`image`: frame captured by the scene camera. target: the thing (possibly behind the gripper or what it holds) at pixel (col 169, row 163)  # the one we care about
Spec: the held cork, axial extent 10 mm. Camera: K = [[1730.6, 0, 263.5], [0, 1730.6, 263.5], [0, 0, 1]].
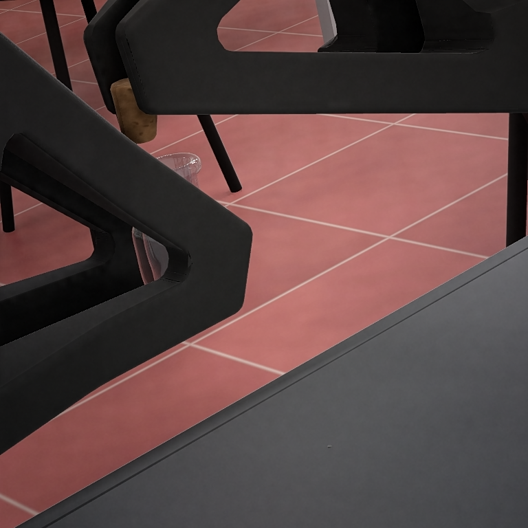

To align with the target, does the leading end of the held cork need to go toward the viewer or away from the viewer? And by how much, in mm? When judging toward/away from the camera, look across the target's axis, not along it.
away, 3.9 mm

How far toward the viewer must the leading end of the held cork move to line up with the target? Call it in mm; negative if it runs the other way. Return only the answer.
-3.9

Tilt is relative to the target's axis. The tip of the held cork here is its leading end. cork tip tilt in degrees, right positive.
-10

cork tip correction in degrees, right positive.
10

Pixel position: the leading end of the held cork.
(139, 140)

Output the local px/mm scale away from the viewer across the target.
1.8

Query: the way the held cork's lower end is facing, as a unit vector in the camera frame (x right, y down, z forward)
[0.04, 0.94, 0.34]

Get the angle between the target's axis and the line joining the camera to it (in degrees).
73°

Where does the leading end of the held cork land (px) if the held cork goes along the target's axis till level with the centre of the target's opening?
(148, 175)

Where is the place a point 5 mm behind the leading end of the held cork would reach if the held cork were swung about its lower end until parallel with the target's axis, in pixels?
(131, 111)
